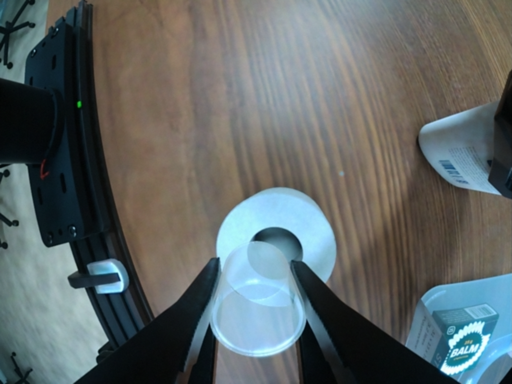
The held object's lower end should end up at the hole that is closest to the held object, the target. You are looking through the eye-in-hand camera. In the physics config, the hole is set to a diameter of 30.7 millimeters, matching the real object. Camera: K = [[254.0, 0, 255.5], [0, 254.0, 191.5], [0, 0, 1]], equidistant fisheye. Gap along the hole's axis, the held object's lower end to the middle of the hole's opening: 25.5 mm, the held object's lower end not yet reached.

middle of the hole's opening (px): (274, 254)
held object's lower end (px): (256, 272)
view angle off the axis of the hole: 19 degrees
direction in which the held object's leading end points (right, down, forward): [-0.01, -0.07, 1.00]
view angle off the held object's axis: 22 degrees
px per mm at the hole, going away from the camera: 1.7
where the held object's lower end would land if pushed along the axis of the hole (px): (263, 254)
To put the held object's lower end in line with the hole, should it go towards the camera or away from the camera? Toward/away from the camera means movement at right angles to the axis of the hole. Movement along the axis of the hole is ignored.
towards
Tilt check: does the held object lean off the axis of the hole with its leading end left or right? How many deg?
left, 9 degrees
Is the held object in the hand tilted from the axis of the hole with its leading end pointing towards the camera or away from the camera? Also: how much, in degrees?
away, 4 degrees
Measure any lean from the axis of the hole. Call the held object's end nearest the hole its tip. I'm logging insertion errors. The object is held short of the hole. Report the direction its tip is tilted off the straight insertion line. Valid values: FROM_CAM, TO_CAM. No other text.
FROM_CAM
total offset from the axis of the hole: 6.1 mm
